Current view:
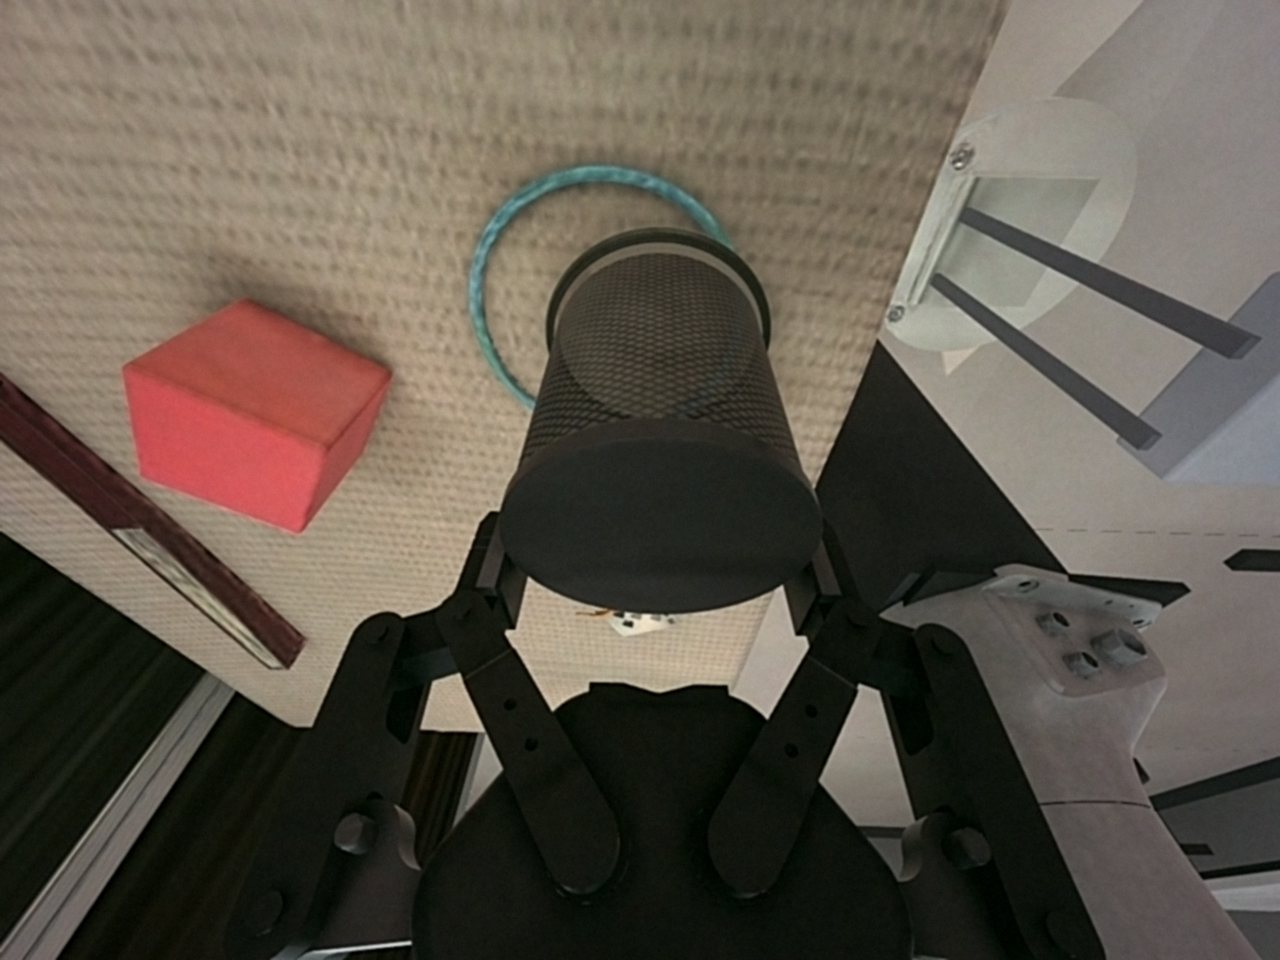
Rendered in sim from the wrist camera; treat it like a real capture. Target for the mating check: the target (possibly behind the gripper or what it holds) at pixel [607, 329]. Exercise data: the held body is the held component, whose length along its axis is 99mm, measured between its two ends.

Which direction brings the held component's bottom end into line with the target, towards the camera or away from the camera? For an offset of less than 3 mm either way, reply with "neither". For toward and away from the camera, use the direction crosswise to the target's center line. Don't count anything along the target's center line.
away

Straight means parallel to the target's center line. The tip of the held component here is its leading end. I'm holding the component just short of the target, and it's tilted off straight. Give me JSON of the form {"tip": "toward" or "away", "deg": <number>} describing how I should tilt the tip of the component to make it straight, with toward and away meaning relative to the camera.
{"tip": "away", "deg": 7}

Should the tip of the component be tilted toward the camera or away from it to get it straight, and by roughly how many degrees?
Away from the camera, 7°

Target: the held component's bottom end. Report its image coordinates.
[657, 342]

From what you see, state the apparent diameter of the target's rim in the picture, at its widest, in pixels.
264

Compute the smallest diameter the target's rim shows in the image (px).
248

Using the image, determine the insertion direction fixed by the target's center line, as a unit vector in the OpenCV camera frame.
[0.03, -0.68, 0.73]

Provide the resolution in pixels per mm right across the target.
2.1

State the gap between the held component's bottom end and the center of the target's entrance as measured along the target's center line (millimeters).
31.8

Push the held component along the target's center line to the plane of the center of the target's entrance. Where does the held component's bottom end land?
[657, 311]
